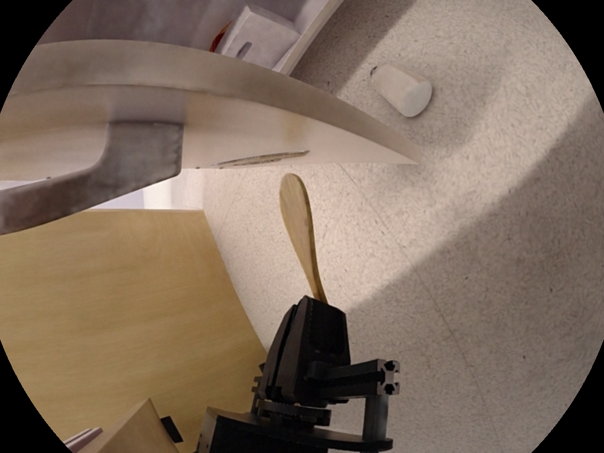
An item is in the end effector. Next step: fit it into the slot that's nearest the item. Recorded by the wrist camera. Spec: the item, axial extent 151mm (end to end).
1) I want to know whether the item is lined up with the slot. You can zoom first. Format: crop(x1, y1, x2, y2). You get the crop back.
crop(130, 40, 440, 350)
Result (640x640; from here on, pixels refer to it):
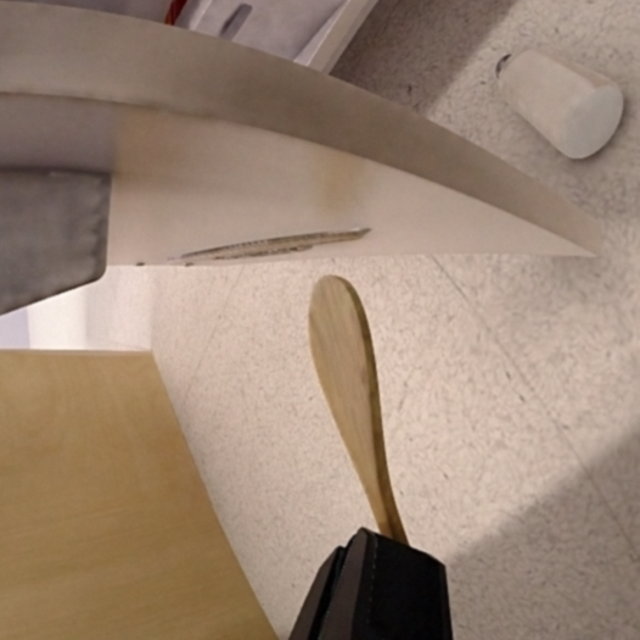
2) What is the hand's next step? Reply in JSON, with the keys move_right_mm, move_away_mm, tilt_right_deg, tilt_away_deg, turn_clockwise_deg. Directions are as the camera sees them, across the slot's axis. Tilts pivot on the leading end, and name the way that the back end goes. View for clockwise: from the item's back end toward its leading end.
{"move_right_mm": -4.9, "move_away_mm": -16.1, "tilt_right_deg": 1, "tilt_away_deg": 21, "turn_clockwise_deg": 0}
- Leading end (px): (321,284)
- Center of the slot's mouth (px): (230,27)
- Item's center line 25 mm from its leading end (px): (337,336)
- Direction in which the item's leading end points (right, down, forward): [-0.25, -0.82, 0.51]
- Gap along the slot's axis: 147.8 mm
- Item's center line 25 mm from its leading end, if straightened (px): (341,347)
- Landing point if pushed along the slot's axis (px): (246,47)
